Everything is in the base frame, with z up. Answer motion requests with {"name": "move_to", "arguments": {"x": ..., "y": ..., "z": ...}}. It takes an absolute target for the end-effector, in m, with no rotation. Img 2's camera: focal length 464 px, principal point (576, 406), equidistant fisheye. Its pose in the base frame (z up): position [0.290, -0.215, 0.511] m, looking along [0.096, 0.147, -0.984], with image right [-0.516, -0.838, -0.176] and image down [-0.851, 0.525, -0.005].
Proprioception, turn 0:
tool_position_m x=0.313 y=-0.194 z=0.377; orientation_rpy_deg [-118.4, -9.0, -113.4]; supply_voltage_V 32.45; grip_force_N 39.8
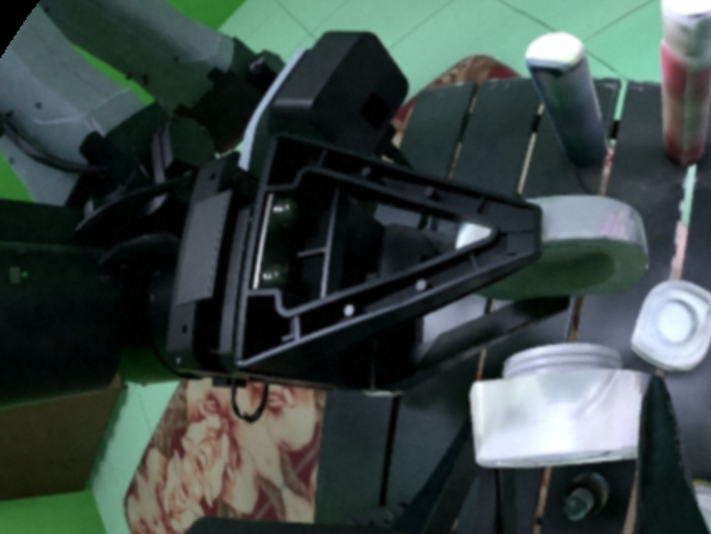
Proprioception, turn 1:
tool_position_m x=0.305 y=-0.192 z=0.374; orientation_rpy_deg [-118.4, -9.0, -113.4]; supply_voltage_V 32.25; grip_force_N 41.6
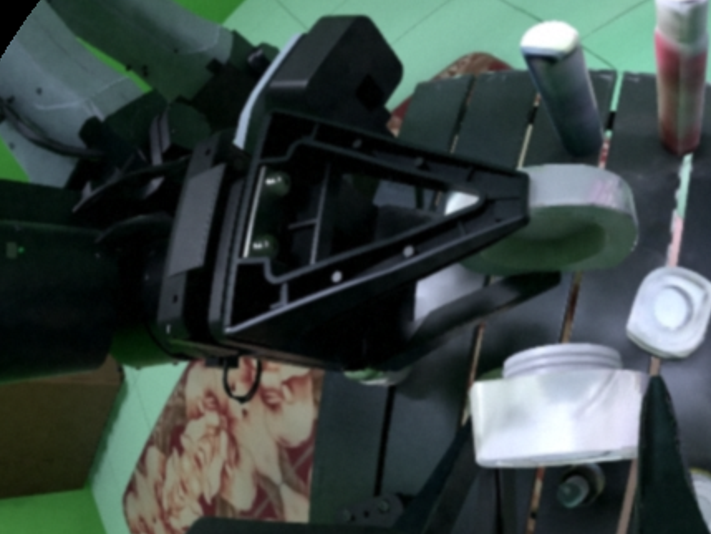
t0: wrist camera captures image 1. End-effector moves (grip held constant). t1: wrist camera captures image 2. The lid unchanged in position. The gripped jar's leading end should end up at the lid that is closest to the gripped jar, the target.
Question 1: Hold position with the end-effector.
{"name": "move_to", "arguments": {"x": 0.305, "y": -0.192, "z": 0.374}}
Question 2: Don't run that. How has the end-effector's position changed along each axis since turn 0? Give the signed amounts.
x=-0.008 y=0.002 z=-0.003
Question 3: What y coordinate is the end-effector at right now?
-0.192 m
